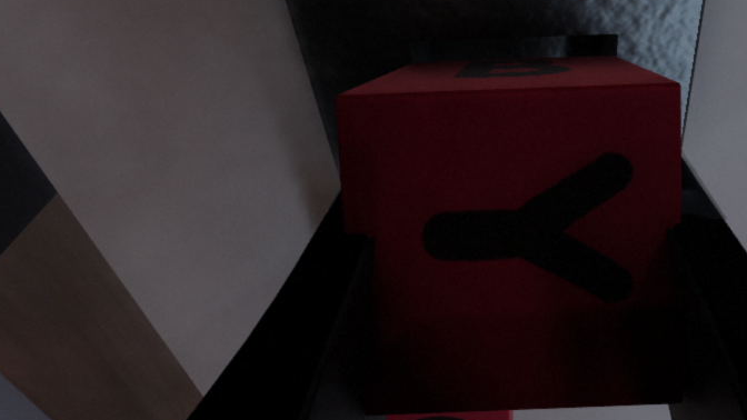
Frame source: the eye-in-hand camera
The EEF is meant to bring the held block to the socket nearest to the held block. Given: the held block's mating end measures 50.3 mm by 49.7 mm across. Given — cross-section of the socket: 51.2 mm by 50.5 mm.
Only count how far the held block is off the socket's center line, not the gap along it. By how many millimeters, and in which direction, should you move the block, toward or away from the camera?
2.5 mm toward the camera
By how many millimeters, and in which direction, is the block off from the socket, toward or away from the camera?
2.5 mm away from the camera
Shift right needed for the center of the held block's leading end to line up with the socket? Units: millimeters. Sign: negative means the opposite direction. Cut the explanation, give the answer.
0.2
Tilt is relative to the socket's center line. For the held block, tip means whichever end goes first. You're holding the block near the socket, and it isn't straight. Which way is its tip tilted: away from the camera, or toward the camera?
away
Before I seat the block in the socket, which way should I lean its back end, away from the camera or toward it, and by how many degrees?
Away from the camera, by 26 degrees.
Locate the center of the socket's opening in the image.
(517, 120)
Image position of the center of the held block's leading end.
(517, 156)
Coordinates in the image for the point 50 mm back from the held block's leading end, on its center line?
(515, 251)
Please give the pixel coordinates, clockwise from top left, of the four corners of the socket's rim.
(408, 42), (618, 33), (608, 185), (435, 192)
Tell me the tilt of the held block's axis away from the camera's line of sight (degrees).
16°
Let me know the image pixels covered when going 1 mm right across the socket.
3.7
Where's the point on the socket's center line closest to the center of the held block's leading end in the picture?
(518, 149)
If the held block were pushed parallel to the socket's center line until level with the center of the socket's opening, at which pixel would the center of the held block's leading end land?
(517, 128)
